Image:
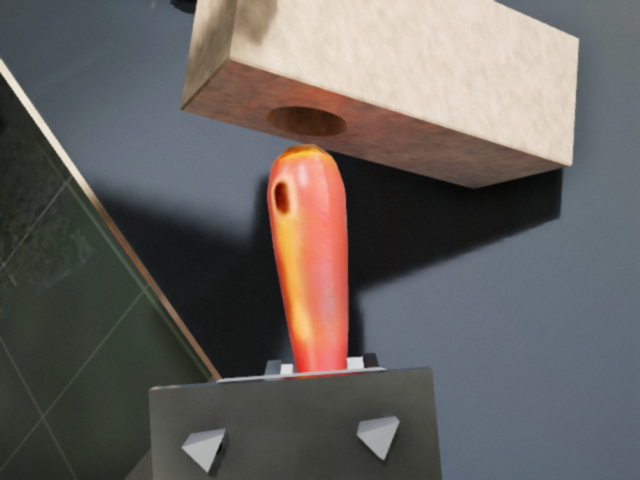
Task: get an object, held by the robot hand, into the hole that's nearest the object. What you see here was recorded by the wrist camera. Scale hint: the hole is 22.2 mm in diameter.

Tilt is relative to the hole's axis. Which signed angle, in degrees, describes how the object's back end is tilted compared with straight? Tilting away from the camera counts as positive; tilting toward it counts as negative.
+7°

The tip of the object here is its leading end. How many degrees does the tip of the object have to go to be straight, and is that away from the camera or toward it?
7°, away from the camera

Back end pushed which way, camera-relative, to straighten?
Toward the camera.

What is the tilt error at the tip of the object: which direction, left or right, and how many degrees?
Left, 12°

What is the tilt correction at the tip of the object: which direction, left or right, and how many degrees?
Right, 12°
